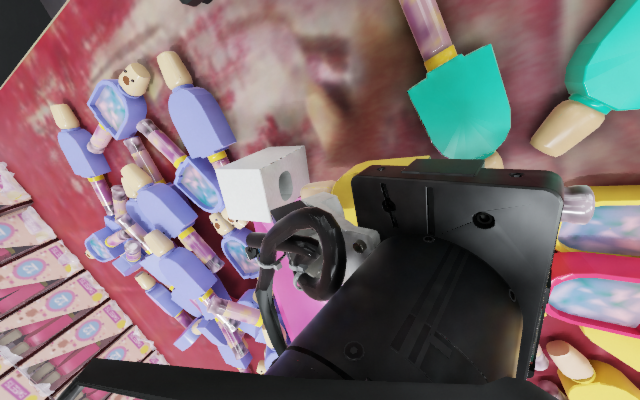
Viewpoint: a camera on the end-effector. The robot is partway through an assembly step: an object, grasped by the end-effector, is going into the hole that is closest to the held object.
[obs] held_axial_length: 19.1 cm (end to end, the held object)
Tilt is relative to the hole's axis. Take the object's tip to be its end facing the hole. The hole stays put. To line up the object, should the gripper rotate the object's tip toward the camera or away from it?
Rotate the tip 12.2° toward the camera.
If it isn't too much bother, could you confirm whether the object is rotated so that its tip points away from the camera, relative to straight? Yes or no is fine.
Yes
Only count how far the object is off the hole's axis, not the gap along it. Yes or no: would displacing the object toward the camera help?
Yes
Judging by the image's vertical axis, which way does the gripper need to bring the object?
Up
